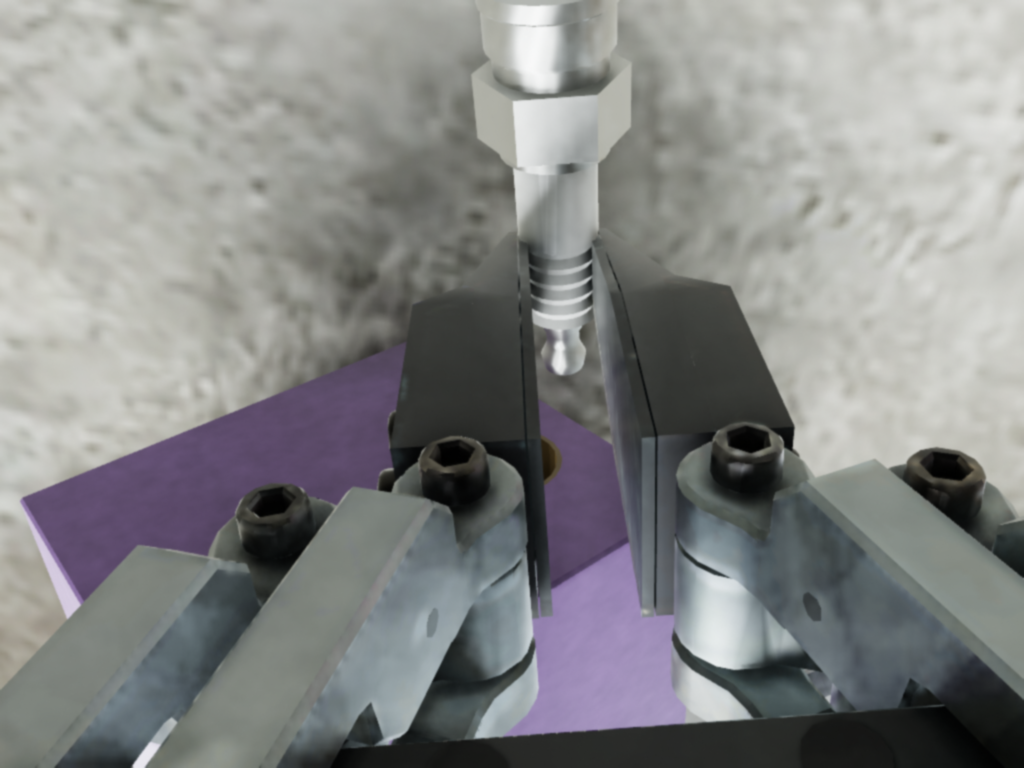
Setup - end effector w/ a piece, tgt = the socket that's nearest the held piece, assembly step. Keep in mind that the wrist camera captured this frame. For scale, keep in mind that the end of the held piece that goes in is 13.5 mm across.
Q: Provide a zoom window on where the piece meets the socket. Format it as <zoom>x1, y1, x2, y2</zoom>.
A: <zoom>290, 0, 890, 600</zoom>
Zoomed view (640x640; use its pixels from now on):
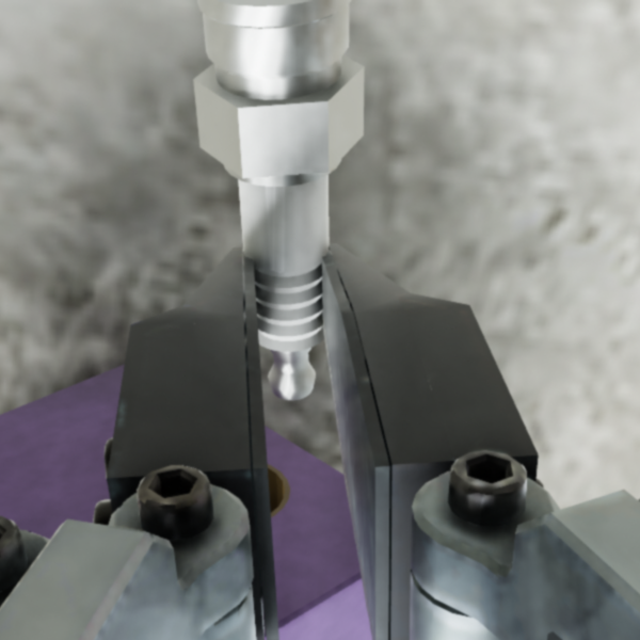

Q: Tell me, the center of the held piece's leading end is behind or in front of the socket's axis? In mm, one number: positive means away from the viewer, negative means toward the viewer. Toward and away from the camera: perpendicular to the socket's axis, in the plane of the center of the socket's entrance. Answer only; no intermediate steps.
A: -2.6

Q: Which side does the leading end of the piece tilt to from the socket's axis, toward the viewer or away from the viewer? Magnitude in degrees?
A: away, 8.9 degrees

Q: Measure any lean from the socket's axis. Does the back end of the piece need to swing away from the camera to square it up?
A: Yes

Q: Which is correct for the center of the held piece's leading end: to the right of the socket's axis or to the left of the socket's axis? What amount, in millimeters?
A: right, 9.5 mm

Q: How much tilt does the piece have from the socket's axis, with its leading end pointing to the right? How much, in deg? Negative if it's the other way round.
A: 0.9

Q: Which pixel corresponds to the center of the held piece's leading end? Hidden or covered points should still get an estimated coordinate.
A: [292, 387]

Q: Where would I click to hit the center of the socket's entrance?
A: [230, 491]

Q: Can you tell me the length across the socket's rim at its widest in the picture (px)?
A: 110 px

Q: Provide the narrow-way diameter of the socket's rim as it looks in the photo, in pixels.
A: 65 px

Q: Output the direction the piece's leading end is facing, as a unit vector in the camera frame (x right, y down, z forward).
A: [0.07, 0.76, 0.65]

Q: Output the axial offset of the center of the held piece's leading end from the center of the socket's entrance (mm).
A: 18.8 mm

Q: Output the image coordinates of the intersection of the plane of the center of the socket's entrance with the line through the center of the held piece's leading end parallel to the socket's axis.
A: [295, 499]

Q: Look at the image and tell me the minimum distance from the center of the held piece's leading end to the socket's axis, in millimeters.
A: 9.8 mm
